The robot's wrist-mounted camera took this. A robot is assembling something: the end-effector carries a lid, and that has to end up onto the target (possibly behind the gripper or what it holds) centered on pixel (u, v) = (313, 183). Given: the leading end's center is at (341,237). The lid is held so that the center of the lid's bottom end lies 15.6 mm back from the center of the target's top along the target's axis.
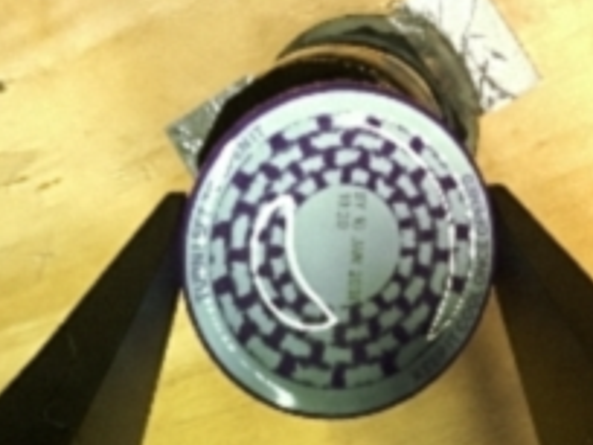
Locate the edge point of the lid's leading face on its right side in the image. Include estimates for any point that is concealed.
(491,233)

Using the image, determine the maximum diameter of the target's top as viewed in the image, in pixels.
252 px

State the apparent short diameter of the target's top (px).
238 px

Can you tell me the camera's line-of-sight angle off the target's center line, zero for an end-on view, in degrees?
15 deg

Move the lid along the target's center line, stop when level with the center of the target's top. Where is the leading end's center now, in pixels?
(349,218)

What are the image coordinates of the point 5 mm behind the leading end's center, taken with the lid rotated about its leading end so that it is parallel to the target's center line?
(338,244)

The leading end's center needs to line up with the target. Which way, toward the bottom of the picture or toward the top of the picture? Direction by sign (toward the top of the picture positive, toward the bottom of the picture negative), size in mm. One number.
+8

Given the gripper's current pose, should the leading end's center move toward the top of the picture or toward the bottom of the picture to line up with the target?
Up

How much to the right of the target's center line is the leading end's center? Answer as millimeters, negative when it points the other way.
+9

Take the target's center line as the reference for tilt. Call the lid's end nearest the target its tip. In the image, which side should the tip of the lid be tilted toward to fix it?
Right

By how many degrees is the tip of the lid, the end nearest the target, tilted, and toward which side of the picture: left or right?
11° to the left
